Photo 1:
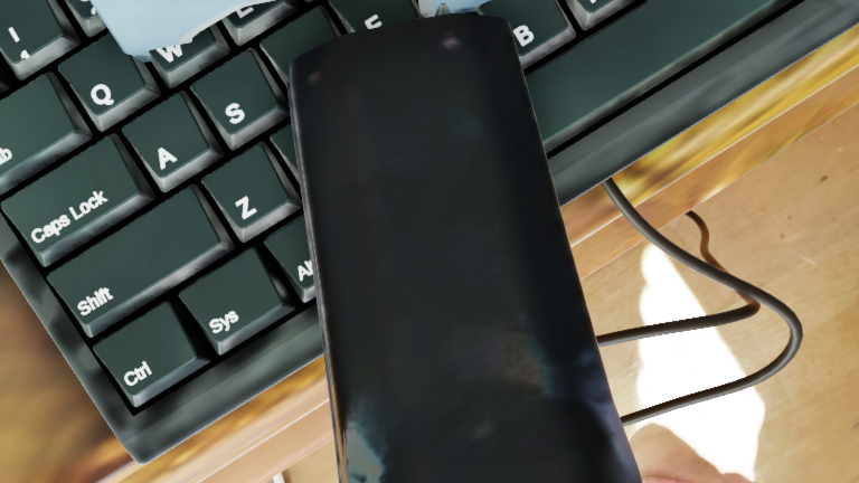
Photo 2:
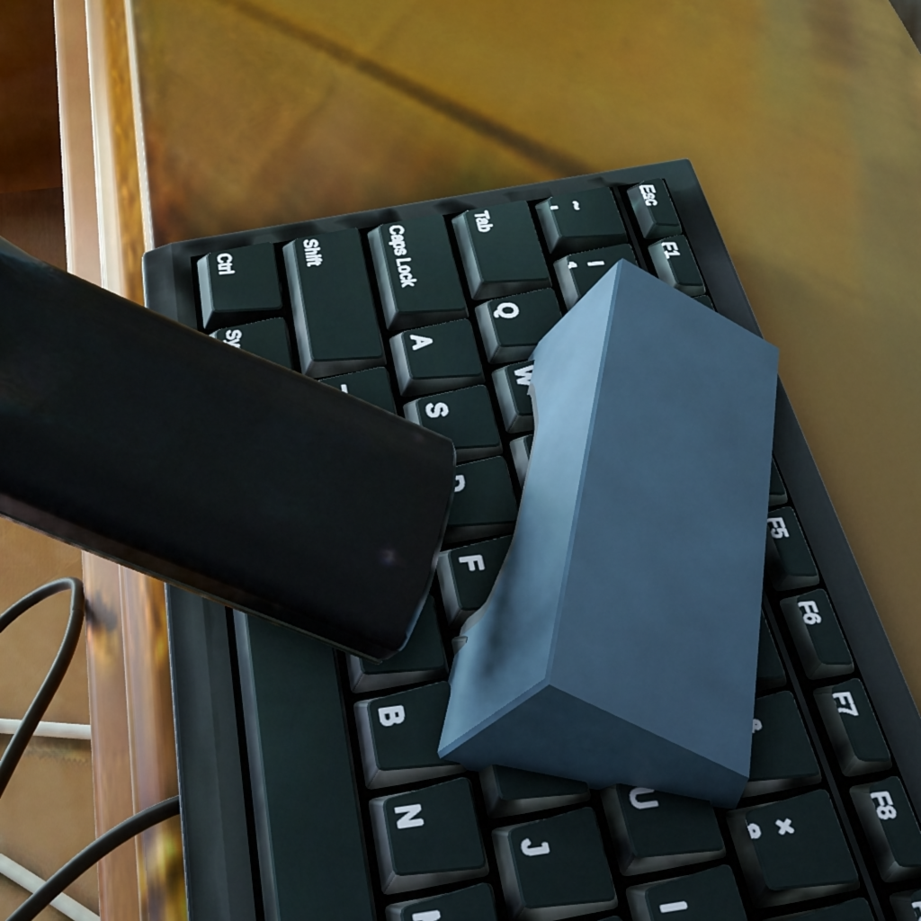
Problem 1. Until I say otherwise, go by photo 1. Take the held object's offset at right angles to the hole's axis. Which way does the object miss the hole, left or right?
right

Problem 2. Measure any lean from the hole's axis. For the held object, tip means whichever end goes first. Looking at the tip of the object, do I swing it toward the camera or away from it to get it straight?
Away

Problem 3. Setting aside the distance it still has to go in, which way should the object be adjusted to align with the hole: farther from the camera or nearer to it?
Farther

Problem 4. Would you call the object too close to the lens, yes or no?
Yes
